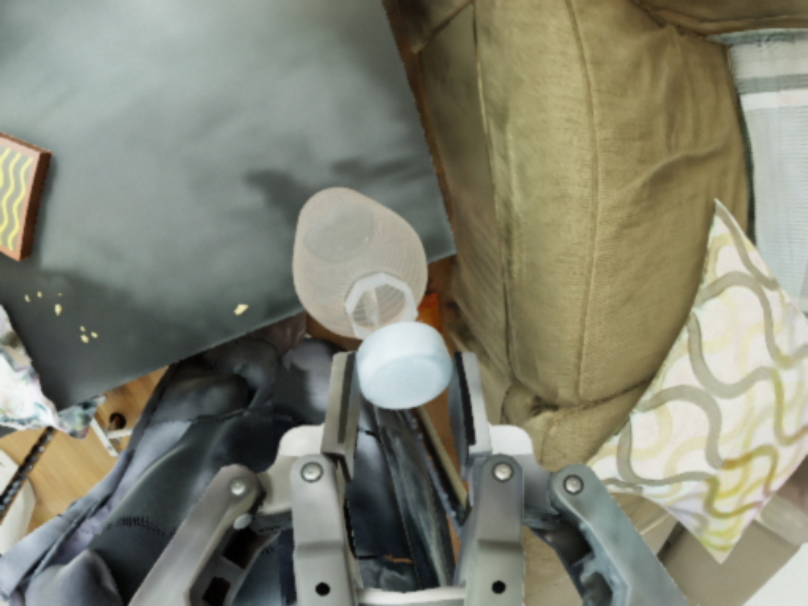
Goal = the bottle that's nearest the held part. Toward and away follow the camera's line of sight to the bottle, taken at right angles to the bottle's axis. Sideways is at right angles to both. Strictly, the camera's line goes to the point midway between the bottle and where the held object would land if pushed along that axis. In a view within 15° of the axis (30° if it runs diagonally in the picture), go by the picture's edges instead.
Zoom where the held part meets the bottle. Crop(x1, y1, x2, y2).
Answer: crop(310, 240, 490, 420)
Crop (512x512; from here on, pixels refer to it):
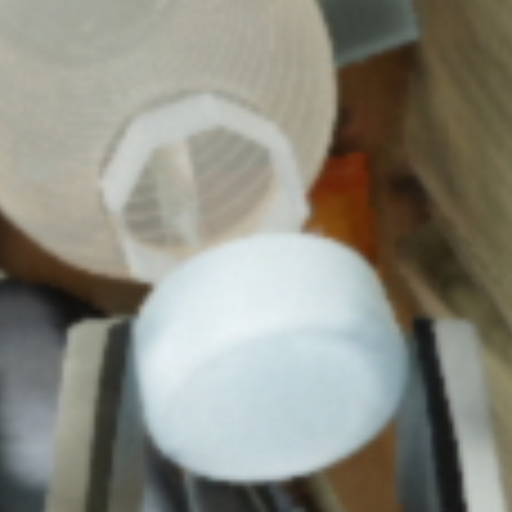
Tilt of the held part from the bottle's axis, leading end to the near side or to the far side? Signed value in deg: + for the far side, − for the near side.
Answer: -17
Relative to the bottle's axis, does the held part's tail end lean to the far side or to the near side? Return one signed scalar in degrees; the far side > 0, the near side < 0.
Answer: 17
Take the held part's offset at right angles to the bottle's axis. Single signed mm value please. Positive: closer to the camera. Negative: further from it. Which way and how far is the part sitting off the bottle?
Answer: -11.7
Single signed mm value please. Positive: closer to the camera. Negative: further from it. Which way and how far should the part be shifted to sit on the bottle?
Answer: 11.7
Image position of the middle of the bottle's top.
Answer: x=211, y=212
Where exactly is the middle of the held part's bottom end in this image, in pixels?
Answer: x=259, y=325
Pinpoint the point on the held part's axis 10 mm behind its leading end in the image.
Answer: x=278, y=390
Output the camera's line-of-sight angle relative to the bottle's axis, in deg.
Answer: 25°
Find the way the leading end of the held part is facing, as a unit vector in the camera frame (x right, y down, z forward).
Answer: [-0.22, -0.64, 0.74]
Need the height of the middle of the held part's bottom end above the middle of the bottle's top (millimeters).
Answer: 8.6 mm
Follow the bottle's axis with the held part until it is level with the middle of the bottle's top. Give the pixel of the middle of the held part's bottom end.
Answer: x=243, y=292
